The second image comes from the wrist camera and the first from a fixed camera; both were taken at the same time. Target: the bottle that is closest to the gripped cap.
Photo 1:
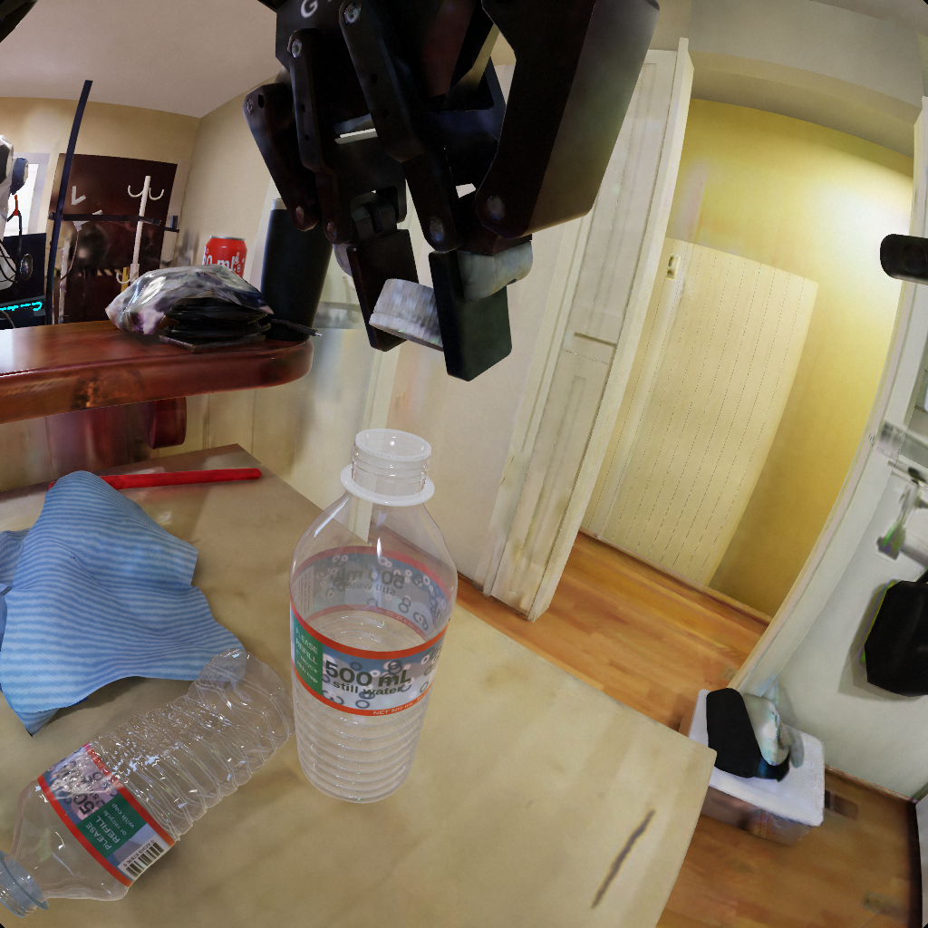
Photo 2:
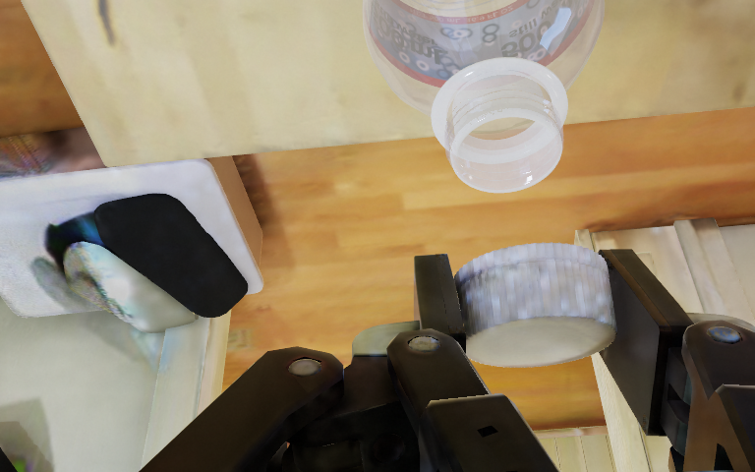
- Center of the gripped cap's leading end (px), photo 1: (414, 340)
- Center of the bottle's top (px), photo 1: (394, 441)
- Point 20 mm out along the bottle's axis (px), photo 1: (404, 382)
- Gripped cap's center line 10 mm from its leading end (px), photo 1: (426, 309)
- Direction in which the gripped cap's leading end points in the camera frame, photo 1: [-0.35, 0.92, 0.16]
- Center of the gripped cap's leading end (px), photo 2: (528, 275)
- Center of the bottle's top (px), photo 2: (506, 155)
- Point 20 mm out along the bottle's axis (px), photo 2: (517, 221)
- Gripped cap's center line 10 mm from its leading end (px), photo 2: (535, 322)
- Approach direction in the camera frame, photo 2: [-0.01, -0.76, 0.66]
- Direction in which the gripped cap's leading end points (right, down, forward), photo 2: [-0.04, -0.89, 0.46]
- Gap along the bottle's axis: 33.2 mm
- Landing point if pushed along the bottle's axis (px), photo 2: (508, 159)
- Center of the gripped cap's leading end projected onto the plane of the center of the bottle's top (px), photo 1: (395, 440)

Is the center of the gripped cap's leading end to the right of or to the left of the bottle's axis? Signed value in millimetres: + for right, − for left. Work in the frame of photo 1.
0.5

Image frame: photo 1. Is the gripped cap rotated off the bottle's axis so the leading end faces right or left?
Left

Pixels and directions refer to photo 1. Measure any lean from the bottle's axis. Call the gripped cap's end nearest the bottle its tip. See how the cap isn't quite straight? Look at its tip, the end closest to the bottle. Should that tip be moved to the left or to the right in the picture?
Right

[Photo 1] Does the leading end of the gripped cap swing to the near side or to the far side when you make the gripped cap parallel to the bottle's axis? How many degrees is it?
Far side, 10°

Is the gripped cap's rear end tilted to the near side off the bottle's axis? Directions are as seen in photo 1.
No

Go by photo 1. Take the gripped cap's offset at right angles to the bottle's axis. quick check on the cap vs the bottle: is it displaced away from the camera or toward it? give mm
away from the camera, 1.5 mm
